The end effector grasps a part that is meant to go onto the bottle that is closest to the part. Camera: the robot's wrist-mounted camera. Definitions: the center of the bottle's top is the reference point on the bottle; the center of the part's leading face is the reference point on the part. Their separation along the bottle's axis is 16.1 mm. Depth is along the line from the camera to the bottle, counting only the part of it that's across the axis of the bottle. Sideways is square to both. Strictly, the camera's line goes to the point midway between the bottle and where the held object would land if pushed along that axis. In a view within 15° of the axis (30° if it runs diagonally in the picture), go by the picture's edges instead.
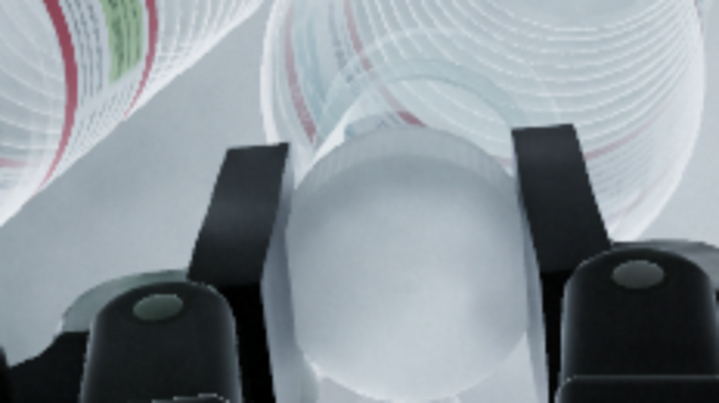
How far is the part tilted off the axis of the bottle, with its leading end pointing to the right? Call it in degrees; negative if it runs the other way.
-8

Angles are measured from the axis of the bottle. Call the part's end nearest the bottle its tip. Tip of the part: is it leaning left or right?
Left.

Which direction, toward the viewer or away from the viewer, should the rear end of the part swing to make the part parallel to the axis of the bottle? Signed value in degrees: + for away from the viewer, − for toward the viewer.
+10

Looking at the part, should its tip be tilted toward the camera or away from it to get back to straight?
toward

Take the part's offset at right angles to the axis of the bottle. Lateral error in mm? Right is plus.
2 mm

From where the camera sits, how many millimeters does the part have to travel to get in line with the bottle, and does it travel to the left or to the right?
2 mm, to the left

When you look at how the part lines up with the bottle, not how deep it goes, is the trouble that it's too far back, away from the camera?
Yes

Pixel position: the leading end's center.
(407, 247)

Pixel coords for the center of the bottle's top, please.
(424, 174)

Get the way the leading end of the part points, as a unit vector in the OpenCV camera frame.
[0.03, -0.19, 0.98]

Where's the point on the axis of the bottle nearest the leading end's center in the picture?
(395, 229)

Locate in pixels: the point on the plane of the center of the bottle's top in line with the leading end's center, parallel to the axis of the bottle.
(435, 191)
